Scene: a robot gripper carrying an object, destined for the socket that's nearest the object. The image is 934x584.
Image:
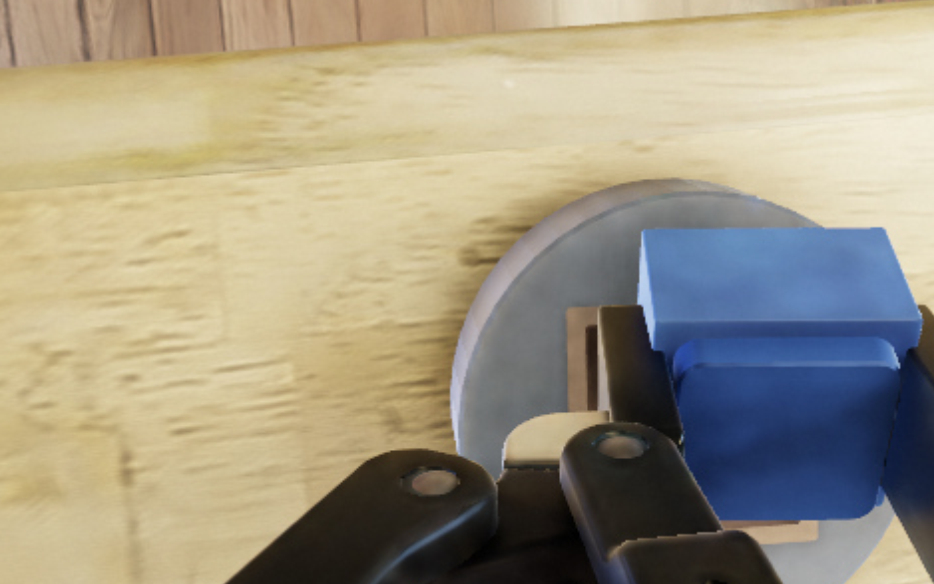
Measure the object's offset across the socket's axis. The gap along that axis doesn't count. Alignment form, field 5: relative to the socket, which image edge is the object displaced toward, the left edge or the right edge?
Right edge

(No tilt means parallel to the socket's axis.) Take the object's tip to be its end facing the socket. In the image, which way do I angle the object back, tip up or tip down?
Tip down

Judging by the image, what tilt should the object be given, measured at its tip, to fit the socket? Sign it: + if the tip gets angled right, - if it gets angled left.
-5°

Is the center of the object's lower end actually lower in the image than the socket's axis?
no

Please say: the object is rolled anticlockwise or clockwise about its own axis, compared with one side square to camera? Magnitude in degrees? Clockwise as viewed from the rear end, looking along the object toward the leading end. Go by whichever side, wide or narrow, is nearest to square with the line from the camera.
16 degrees clockwise
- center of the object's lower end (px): (752, 322)
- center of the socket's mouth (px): (694, 426)
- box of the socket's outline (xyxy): [585, 314, 800, 538]
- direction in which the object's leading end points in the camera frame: [-0.01, -0.56, 0.83]
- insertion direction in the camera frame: [-0.12, -0.12, 0.99]
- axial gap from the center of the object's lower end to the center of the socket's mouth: 19.3 mm
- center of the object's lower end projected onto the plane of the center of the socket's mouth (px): (716, 296)
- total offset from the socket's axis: 20.4 mm
